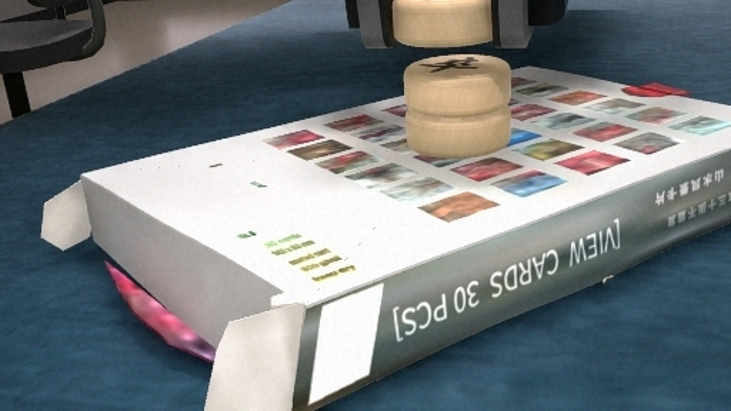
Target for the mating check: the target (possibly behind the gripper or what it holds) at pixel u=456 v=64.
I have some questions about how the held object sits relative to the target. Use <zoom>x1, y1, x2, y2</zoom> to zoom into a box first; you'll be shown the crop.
<zoom>330, 0, 540, 210</zoom>
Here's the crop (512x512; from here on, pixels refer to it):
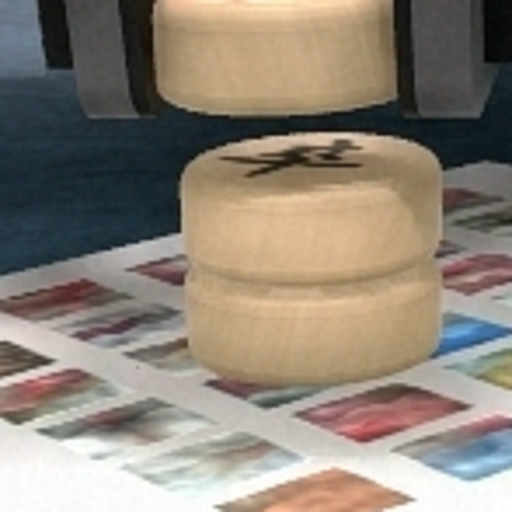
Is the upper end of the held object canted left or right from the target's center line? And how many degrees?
0°
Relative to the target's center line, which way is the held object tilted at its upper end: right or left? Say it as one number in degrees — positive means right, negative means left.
0
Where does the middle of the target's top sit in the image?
[309, 157]
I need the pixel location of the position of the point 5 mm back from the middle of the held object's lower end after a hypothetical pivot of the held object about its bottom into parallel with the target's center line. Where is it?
[289, 37]
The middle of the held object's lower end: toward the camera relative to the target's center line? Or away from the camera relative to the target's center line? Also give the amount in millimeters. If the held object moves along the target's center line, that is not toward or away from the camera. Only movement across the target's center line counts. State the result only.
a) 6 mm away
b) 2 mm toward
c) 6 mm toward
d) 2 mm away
c
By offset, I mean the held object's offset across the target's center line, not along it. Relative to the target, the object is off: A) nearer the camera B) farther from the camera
A
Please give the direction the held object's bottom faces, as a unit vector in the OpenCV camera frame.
[0.07, 0.92, 0.38]
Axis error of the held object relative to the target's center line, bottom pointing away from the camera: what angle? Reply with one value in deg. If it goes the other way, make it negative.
0
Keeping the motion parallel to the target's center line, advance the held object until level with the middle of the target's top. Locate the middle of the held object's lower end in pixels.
[294, 172]
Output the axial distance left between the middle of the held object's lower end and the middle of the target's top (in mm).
8
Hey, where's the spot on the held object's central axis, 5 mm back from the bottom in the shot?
[289, 37]
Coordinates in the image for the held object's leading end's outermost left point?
[157, 98]
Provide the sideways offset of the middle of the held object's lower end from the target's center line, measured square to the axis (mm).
6
